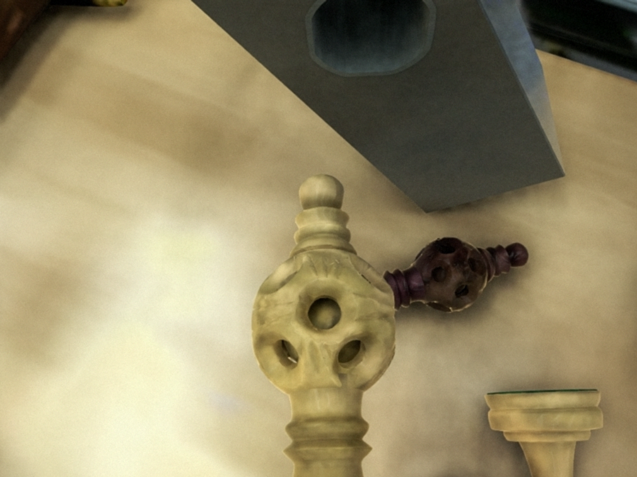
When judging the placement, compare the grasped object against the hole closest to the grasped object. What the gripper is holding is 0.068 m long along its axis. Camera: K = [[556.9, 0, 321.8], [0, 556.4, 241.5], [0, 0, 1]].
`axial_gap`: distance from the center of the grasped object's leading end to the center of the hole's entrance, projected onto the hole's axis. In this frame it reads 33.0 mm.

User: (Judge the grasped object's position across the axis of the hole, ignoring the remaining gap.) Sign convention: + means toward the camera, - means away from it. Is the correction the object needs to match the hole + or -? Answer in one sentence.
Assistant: The correction is -.
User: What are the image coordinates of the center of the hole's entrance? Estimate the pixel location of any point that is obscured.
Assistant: [370, 33]
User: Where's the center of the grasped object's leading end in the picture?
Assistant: [321, 177]
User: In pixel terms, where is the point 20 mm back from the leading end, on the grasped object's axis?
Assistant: [325, 291]
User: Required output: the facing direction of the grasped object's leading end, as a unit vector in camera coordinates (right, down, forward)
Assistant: [-0.03, -0.92, 0.39]
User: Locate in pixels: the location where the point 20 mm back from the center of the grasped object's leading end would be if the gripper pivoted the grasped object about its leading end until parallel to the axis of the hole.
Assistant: [323, 291]
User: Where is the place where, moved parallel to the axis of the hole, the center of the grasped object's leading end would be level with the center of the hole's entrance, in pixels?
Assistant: [318, 26]
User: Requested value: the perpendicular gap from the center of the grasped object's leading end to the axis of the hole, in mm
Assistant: 10.3
